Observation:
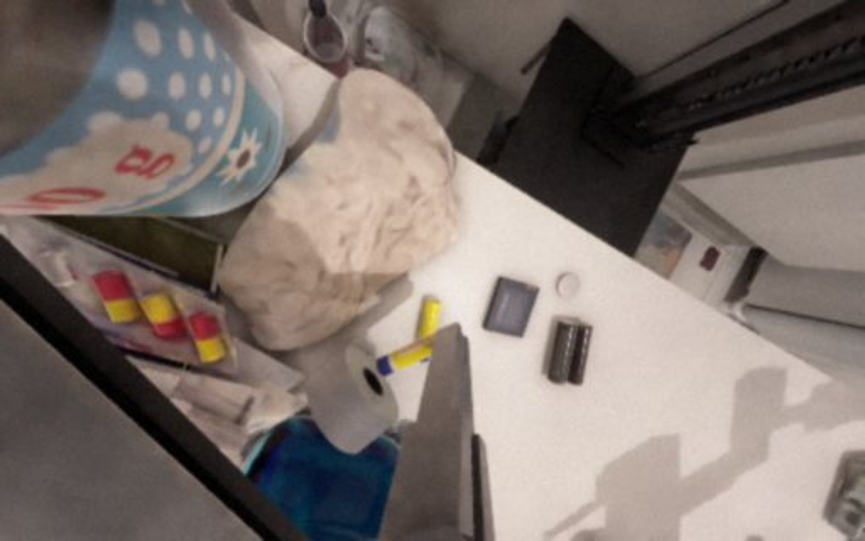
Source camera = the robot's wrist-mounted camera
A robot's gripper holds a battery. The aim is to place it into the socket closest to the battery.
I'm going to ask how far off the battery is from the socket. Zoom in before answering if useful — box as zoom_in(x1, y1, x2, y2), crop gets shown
zoom_in(320, 280, 490, 450)
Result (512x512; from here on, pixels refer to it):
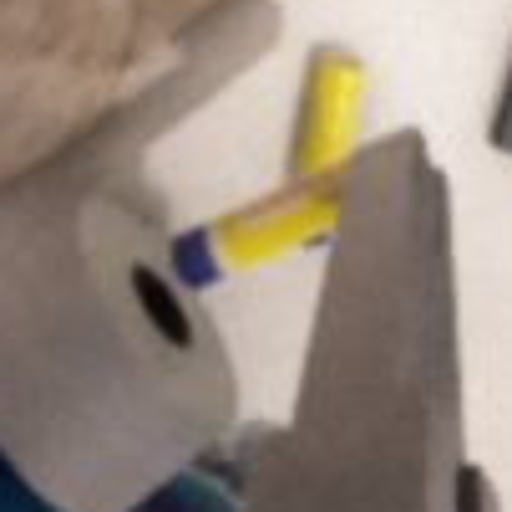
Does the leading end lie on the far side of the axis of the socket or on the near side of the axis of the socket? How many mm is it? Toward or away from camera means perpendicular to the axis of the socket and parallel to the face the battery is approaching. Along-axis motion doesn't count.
Can't tell exactly from this view: somewhere between 12.0 mm to the near side and 0.0 mm. A closer look or another angle would help.
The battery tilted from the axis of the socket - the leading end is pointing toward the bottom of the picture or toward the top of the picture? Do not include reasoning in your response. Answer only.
up
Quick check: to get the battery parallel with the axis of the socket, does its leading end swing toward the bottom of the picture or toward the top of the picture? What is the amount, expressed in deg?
13° down
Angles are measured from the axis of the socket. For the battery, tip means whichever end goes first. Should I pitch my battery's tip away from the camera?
No.
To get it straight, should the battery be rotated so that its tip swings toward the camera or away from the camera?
Toward the camera
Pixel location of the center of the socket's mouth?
x=162, y=305
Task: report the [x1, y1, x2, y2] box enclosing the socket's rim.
[134, 267, 189, 345]
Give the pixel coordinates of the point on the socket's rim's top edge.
x=137, y=267
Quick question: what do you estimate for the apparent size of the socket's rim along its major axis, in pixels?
90
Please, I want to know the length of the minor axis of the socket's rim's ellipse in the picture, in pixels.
29
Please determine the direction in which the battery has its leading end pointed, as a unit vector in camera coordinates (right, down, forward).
[-0.89, 0.44, 0.13]
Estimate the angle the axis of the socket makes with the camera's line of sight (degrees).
72
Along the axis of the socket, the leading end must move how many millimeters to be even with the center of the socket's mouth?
6.7 mm
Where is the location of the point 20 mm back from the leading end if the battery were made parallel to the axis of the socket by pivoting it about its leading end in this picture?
x=266, y=197
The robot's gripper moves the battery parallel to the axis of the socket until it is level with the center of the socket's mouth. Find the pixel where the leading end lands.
x=148, y=290
